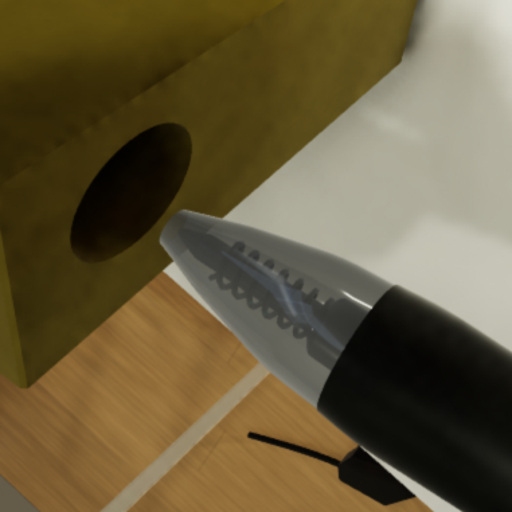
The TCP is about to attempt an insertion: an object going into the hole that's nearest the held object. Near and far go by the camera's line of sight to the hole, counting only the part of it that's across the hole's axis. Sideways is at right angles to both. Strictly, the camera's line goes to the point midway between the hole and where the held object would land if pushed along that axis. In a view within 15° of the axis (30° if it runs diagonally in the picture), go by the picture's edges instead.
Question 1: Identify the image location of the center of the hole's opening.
(135, 193)
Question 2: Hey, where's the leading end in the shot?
(173, 227)
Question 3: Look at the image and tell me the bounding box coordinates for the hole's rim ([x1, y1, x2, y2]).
[70, 122, 192, 262]
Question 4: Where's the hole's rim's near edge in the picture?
(100, 169)
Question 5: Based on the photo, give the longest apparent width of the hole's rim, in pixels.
169
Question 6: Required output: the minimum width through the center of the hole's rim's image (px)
76
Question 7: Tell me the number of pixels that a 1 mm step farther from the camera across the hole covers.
5.7
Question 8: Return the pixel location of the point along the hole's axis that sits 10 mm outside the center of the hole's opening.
(230, 255)
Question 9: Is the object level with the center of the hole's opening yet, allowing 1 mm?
no
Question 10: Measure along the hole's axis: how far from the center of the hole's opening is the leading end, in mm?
5.5 mm
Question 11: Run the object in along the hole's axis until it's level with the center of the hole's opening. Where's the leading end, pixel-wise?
(120, 192)
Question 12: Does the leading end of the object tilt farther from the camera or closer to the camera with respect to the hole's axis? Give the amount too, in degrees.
1 degree closer
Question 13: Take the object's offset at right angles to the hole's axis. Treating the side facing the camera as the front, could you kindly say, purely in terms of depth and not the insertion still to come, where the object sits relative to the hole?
In front of it
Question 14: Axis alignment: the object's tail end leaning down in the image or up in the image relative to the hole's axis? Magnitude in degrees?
1 degree up
